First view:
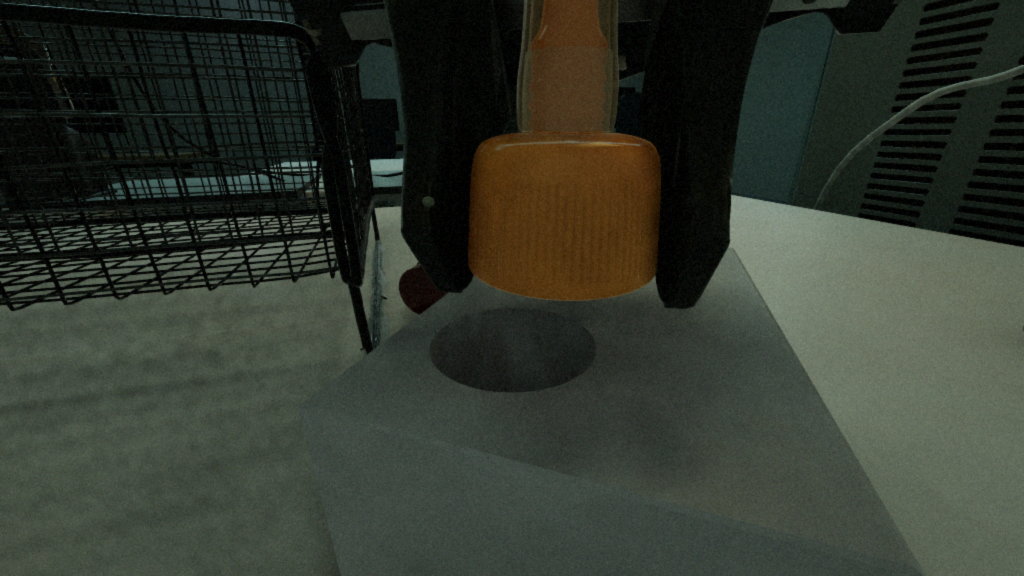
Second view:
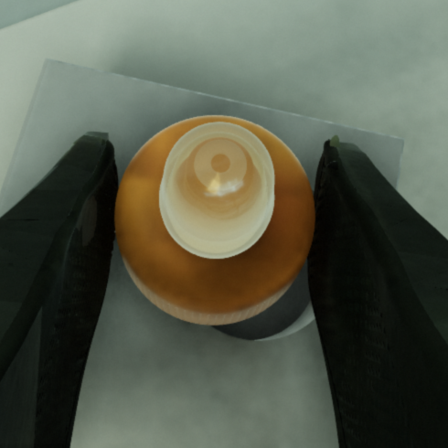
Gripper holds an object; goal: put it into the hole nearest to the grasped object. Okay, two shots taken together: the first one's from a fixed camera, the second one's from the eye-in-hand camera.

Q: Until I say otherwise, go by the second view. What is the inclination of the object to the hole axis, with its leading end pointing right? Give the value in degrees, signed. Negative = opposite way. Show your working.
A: Leading end at (213, 226)
30 mm back along its center line: (215, 186)
If it were straight, that would be at (218, 191)
The difference has a component of 2.9 px left
At about 7.54 px/mm, that's 2.9 / 7.54 = 0.4 mm
Its back end leans asin(0.4 / 30) = 1° that way, so its leading end points right
=> +1
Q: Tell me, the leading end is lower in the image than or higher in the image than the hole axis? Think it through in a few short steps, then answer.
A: Leading end at (213, 226), hole at (256, 250)
Gap along the axis ≈ 17.7 mm
Pushed straight in, it lands at (211, 240)
Its miss has a component of 10.4 px toward the top of the picture
Scale that way ≈ 5.15 px/mm
Offset = 10.4 / 5.15 = 2.0 mm
=> Higher
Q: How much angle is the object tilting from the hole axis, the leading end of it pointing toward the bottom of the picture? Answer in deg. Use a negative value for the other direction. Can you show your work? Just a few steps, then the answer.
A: Leading end at (213, 226)
30 mm back along its center line: (215, 186)
If it were straight, that would be at (218, 191)
The difference has a component of 5.2 px toward the top of the picture
At about 7.45 px/mm, that's 5.2 / 7.45 = 0.7 mm
Its back end leans asin(0.7 / 30) = 1° that way, so its leading end points toward the bottom of the picture
=> +1
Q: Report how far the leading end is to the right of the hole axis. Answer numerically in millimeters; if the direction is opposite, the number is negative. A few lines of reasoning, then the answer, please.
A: Leading end at (213, 226), hole at (256, 250)
Gap along the axis ≈ 17.7 mm
Pushed straight in, it lands at (211, 240)
Its miss has a component of 45.2 px left
Scale that way ≈ 5.07 px/mm
Offset = 45.2 / 5.07 = 8.9 mm
=> -8.9
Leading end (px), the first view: (559, 263)
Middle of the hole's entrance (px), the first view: (512, 342)
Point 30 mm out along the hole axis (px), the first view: (511, 191)
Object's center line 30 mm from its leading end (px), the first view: (569, 74)
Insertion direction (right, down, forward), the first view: [0.01, 0.93, 0.37]
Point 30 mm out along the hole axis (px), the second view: (272, 227)
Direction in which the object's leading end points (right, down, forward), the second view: [-0.01, 0.35, 0.94]
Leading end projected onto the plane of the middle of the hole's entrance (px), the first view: (556, 349)
